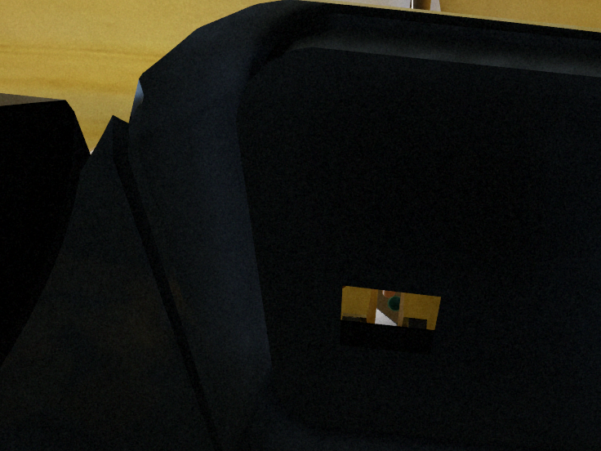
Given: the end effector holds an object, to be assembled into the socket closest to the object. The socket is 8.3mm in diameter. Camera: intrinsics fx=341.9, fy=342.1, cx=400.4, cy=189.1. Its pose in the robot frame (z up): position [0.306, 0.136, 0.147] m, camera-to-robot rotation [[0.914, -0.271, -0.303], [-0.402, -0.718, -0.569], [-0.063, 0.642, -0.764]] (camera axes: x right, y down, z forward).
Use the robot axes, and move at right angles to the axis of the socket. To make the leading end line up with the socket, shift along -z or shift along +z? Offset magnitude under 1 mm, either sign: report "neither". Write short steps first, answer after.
Move right ≈ 4.7 mm, along [0.88, -0.48, 0.03]
Move to the far side ≈ 2.9 mm, along [0.02, -0.01, -1.00]
z: 4.7 × 0.03 + 2.9 × -1.0 = -2.8 mm
Final answer: -z
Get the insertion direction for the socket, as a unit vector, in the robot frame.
[-0.48, -0.88, 0.00]
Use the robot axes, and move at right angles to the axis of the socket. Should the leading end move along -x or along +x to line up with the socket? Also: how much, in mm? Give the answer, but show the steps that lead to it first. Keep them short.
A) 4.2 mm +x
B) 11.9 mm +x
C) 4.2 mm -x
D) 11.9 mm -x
Move right ≈ 4.7 mm, along [0.88, -0.48, 0.03]
Move to the far side ≈ 2.9 mm, along [0.02, -0.01, -1.00]
x: 4.7 × 0.88 + 2.9 × 0.02 = 4.2 mm
Final answer: A
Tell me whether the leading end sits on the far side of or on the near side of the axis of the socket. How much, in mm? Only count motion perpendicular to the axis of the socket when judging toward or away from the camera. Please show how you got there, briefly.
Leading end at (388, 292), socket at (396, 303)
Gap along the axis ≈ 13.9 mm
Pushed straight in, it lands at (387, 307)
Its miss has a component of 4.6 px to the near side
Scale that way ≈ 1.62 px/mm
Offset = 4.6 / 1.62 = 2.8 mm
Final answer: 2.8 mm to the near side
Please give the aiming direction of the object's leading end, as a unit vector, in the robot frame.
[-0.48, -0.87, -0.11]
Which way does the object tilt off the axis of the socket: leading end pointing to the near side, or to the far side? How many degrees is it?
Hard to tell from this view: probably between 15° to the near side and 18° to the far side. A closer look or another angle would help.
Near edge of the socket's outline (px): (395, 310)
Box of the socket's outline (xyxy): [388, 296, 403, 310]
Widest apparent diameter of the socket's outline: 15 px
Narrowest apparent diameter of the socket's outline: 13 px
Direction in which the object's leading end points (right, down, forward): [-0.08, 0.68, 0.73]
